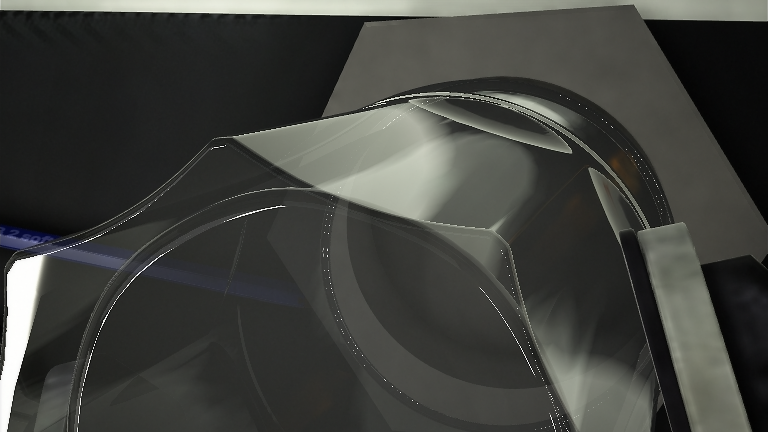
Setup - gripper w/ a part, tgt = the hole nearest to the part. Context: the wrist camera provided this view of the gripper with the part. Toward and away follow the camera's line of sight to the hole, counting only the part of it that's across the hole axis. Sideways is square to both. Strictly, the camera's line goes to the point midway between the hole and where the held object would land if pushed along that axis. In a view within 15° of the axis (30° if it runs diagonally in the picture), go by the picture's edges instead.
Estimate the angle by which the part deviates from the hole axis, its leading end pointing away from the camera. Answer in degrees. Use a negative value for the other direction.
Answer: 5.7

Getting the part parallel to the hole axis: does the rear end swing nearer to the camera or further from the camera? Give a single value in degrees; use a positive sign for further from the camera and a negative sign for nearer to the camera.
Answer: 5.7

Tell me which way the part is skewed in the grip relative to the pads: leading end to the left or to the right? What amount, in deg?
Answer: Right, 1.4°

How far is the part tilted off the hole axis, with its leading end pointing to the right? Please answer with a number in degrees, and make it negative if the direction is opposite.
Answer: 3.9

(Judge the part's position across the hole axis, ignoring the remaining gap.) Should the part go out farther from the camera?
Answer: Yes

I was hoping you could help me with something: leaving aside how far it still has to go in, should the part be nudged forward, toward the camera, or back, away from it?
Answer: back

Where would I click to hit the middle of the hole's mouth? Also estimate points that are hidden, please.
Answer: [500, 239]

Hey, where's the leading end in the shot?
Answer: [489, 261]

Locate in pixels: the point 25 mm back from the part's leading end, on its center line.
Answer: [468, 283]

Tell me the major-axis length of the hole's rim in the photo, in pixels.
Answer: 326 px

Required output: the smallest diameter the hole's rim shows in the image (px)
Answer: 309 px

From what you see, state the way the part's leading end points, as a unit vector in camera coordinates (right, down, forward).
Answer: [0.28, -0.12, 0.95]

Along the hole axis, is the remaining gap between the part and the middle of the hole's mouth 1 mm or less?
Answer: No

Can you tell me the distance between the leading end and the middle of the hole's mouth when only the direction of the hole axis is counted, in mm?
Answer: 31.4 mm

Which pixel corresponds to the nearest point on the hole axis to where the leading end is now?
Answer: [482, 277]

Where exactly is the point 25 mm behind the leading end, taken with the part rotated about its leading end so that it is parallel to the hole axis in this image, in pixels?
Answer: [471, 299]

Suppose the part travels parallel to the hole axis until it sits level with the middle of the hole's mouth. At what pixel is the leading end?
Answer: [507, 225]
